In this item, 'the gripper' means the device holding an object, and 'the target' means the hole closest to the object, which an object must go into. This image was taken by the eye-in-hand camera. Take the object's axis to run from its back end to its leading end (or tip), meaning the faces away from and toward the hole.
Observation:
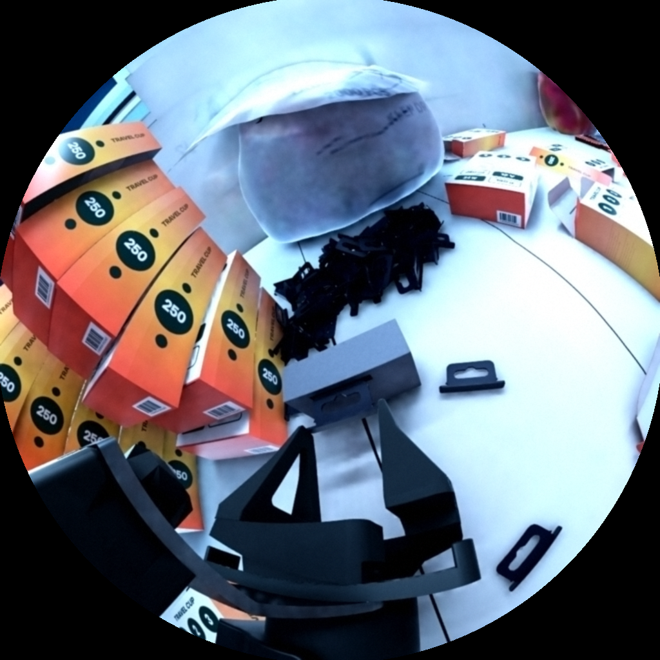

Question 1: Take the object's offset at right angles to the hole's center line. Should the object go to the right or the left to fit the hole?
It should go to the right.
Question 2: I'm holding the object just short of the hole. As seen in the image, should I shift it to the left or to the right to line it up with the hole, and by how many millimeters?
To the right, 1.4 mm
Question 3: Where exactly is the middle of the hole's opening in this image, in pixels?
(340, 388)
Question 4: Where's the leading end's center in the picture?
(338, 389)
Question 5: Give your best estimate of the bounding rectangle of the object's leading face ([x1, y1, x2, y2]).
[313, 379, 364, 398]
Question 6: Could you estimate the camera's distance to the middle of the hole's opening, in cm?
16.0 cm
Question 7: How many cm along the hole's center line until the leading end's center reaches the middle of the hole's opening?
0.10 cm
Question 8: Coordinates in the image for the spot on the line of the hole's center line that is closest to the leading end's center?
(340, 390)
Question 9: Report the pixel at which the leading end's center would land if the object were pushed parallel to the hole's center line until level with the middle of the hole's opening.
(338, 388)
